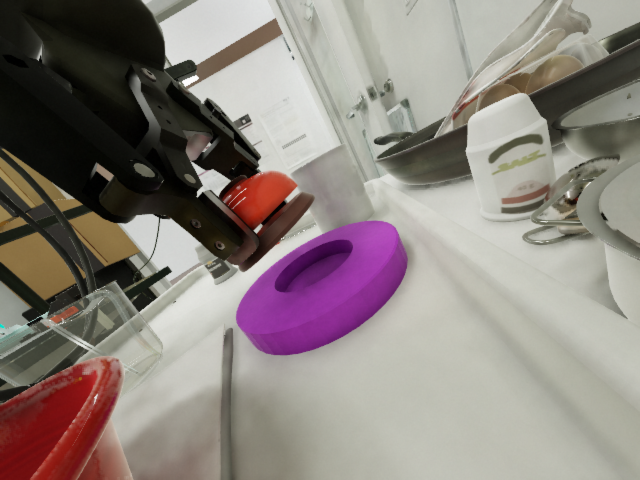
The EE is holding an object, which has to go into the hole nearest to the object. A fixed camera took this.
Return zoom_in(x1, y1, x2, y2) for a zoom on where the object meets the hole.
zoom_in(170, 120, 450, 400)
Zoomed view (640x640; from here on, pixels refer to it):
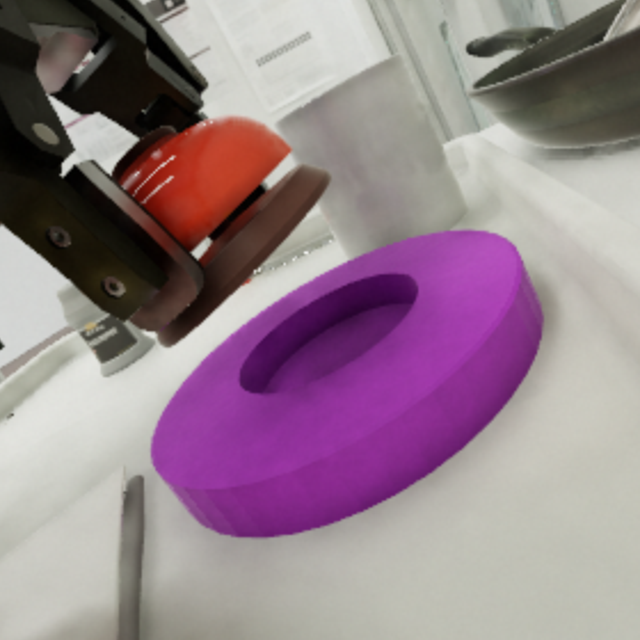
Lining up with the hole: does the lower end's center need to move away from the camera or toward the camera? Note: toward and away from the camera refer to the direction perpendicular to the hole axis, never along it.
away
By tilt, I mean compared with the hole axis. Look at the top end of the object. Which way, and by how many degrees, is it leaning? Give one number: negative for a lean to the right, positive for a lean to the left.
+16°
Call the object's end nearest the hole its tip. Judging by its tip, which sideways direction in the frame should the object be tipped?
Left
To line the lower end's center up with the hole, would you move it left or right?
right
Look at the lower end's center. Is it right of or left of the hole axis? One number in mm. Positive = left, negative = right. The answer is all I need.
10
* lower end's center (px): [250, 260]
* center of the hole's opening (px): [326, 327]
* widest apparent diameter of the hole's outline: 204 px
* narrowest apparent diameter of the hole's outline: 72 px
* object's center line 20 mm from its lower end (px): [201, 213]
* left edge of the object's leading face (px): [168, 344]
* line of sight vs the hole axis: 69 degrees
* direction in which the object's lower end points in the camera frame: [0.69, 0.68, 0.25]
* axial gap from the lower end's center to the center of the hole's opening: 38 mm
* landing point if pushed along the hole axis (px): [310, 358]
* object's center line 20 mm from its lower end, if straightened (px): [215, 202]
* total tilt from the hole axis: 16 degrees
